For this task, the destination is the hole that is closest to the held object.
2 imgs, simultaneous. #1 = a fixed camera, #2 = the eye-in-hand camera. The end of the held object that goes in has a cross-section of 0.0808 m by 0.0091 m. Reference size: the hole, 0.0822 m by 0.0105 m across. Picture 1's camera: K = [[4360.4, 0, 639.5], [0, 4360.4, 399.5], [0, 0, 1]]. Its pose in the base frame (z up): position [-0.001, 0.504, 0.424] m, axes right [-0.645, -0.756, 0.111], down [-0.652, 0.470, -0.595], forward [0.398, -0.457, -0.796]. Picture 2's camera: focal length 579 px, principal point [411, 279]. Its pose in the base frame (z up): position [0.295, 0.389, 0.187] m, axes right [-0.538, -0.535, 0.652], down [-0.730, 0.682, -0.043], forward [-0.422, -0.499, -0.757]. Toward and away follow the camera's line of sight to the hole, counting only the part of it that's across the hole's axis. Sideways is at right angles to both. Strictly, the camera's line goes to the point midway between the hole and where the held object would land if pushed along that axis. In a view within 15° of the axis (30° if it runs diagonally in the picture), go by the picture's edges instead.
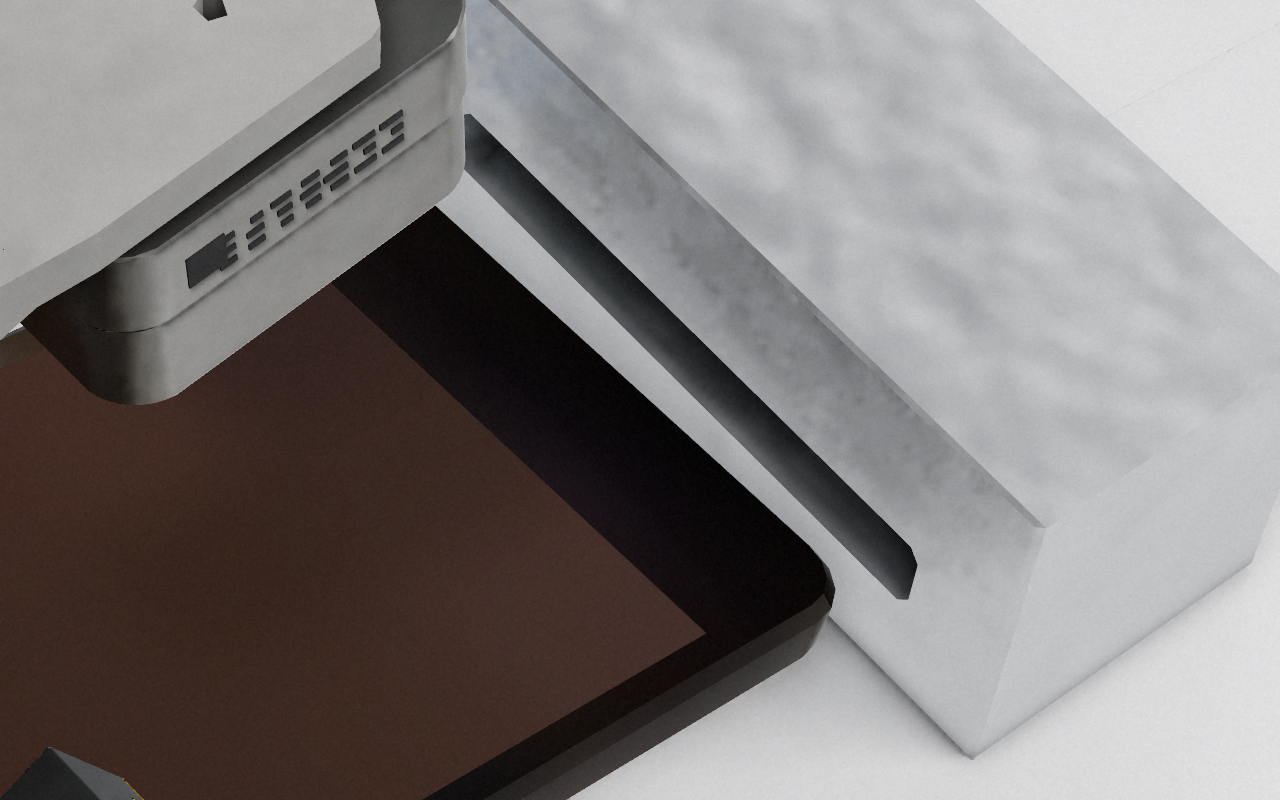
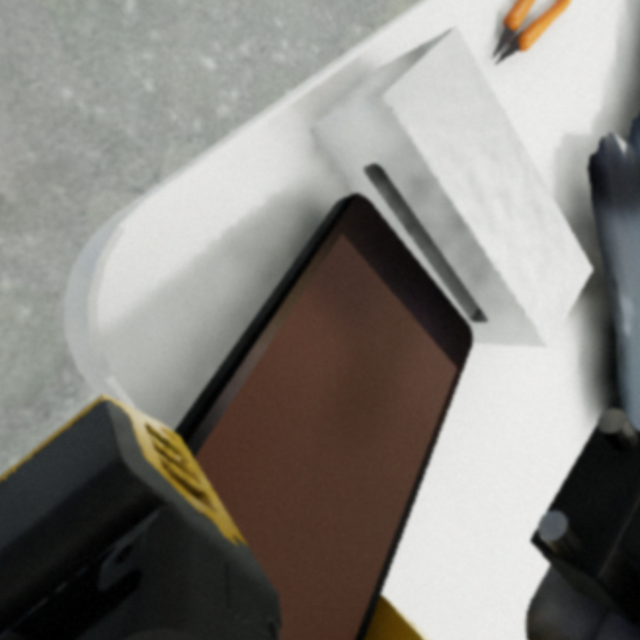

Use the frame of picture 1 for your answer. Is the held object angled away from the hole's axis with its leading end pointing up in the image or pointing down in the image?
down
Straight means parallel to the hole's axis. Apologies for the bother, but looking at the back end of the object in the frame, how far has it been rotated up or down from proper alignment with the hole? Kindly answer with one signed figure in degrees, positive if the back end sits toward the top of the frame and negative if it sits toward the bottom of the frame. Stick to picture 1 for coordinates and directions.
+3°
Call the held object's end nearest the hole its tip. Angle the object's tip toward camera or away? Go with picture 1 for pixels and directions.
toward
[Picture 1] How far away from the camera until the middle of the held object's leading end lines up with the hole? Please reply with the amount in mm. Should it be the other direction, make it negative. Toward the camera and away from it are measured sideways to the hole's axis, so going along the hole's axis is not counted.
0.2
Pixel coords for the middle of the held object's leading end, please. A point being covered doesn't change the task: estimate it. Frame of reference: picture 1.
[611, 390]
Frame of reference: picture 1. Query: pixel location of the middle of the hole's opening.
[678, 350]
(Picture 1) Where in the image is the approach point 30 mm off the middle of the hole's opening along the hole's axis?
[481, 472]
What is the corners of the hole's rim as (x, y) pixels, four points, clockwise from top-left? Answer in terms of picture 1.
[462, 105], [920, 556], [905, 608], [455, 161]
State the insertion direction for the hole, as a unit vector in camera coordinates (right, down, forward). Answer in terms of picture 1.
[0.76, -0.47, 0.46]
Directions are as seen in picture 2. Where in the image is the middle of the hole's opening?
[429, 249]
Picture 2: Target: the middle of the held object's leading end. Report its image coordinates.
[415, 266]
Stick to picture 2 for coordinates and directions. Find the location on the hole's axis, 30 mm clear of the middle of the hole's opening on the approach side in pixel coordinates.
[386, 303]
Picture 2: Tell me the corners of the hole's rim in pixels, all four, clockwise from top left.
[361, 167], [378, 161], [490, 322], [471, 322]
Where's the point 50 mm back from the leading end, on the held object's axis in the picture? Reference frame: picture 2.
[363, 369]
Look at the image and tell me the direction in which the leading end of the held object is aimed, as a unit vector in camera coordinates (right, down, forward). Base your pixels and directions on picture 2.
[0.35, -0.69, 0.64]
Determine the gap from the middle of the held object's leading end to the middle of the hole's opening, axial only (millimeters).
10.3 mm
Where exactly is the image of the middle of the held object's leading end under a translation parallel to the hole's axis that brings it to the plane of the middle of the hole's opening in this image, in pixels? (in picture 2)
[429, 249]
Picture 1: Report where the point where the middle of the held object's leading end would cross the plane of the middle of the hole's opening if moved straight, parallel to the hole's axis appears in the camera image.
[678, 348]
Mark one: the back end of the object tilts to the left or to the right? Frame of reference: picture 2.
right
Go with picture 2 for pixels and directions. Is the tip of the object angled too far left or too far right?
Too far left
